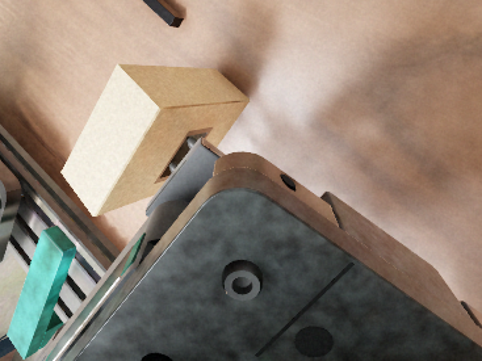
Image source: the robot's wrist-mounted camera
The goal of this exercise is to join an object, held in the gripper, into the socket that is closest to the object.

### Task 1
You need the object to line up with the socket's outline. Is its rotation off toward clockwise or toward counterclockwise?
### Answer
It's off toward clockwise.

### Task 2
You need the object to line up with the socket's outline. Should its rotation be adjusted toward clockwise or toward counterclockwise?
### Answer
It should be adjusted toward counterclockwise.

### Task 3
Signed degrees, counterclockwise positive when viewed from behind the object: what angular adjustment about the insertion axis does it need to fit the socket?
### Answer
+6

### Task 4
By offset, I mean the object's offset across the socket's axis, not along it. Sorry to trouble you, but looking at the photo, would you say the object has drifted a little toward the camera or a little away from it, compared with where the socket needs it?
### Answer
toward
